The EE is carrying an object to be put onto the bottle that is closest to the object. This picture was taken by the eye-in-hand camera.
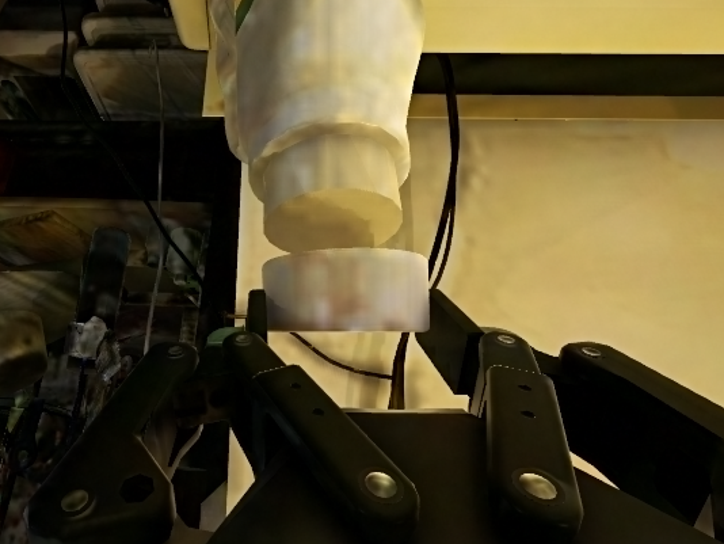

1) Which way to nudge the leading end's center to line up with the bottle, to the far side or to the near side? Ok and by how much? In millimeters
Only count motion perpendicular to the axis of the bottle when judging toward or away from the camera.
0.3 mm to the far side
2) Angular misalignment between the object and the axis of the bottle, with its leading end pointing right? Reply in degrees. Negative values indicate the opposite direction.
3
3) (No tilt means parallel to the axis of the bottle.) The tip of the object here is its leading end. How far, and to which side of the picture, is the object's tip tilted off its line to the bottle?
3° to the right
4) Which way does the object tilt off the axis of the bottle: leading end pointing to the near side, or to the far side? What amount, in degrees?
15° to the near side
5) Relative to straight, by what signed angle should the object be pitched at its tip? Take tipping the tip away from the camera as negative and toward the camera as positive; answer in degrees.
-15°
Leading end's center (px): (341, 262)
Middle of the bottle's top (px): (331, 228)
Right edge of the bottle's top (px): (403, 221)
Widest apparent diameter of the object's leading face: 164 px
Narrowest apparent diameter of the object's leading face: 27 px
